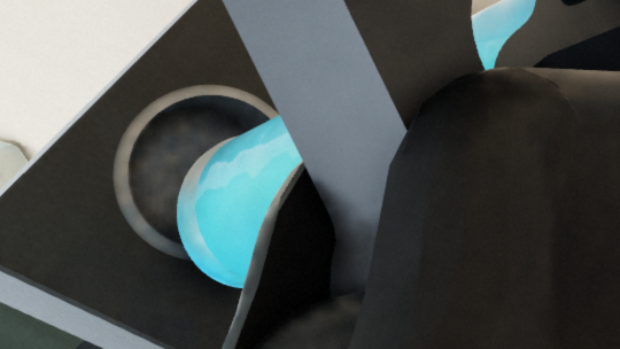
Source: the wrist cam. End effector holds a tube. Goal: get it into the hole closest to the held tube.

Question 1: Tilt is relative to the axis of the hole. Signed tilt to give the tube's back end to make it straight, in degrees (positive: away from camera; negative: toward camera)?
-7°
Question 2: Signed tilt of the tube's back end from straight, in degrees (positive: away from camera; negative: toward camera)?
+7°
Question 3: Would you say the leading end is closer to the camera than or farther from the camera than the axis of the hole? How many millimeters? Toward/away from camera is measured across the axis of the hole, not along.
1.1 mm farther
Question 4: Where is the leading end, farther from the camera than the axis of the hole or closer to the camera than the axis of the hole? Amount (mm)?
1.1 mm farther
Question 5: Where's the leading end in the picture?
(250, 210)
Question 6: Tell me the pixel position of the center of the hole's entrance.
(217, 168)
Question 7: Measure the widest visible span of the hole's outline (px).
164
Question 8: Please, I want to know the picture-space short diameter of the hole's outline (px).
153
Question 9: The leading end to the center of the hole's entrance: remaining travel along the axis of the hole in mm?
4.4 mm
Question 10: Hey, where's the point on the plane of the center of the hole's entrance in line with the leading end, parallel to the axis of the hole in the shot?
(243, 214)
